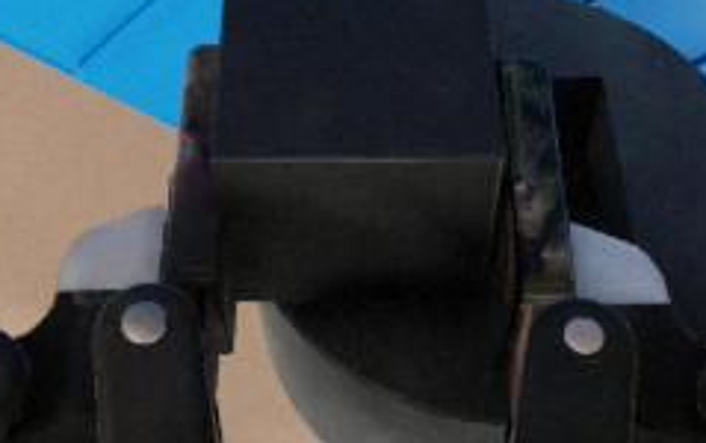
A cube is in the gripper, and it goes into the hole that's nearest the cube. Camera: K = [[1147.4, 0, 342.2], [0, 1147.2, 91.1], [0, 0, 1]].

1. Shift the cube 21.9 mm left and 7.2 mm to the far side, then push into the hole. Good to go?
Not yet. That move goes the wrong way. Shift the cube 21.9 mm right and 7.2 mm to the far side. Then guide it straight in.

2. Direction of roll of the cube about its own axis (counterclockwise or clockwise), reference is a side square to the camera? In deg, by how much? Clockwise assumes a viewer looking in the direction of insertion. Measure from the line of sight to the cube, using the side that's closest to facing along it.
Counterclockwise, 1°
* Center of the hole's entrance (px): (499, 173)
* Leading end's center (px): (355, 199)
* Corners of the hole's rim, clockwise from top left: (375, 83), (602, 76), (641, 276), (382, 283)
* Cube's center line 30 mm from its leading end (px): (355, 72)
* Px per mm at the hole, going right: 6.5
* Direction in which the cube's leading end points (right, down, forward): [0.01, 0.63, 0.78]
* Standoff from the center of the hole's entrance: 2.0 mm
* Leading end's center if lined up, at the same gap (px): (500, 166)
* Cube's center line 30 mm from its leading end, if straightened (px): (349, 73)
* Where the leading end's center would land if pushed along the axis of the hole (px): (356, 206)
